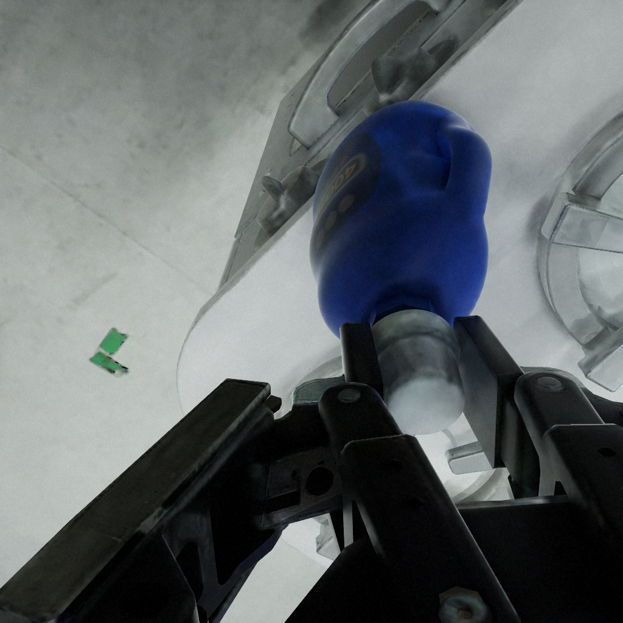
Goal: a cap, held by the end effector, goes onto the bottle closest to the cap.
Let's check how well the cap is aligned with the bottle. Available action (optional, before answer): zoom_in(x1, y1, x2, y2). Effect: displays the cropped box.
zoom_in(320, 270, 510, 460)
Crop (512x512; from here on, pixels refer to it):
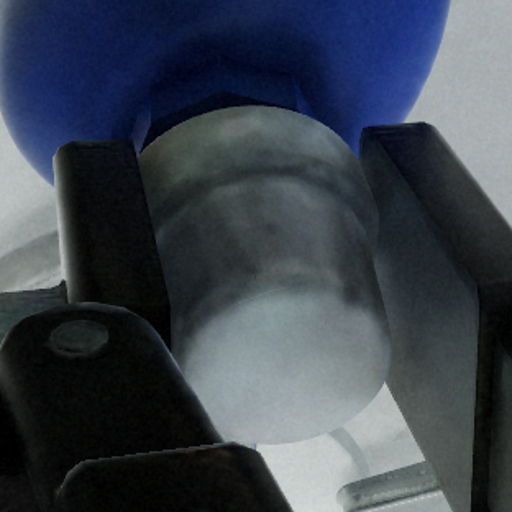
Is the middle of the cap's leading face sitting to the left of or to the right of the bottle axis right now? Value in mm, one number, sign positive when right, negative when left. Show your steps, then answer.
Leading end at (238, 209), bottle at (228, 177)
Gap along the axis ≈ 3.3 mm
Pushed straight on, it lands at (236, 189)
Its miss has a component of 6.7 px right
Scale that way ≈ 10.27 px/mm
Offset = 6.7 / 10.27 = 0.7 mm
=> 0.7
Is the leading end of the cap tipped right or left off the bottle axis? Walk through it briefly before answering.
Leading end at (238, 209)
20 mm back along its center line: (278, 341)
If it were straight, that would be at (254, 342)
The difference has a component of 24.2 px right
At about 11.54 px/mm, that's 24.2 / 11.54 = 2.1 mm
Its tail end leans asin(2.1 / 20) = 6° that way, so its leading end points left
=> left
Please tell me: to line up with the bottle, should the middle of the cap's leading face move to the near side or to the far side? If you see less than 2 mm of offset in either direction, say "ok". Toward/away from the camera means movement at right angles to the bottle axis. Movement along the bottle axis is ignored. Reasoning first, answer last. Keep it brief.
Leading end at (238, 209), bottle at (228, 177)
Gap along the axis ≈ 3.3 mm
Pushed straight on, it lands at (236, 189)
Its miss has a component of 12.7 px to the far side
Scale that way ≈ 8.33 px/mm
Offset = 12.7 / 8.33 = 1.5 mm
=> ok
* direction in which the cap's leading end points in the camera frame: [-0.05, -0.53, 0.85]
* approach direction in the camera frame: [0.06, -0.54, 0.84]
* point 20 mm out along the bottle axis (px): (242, 305)
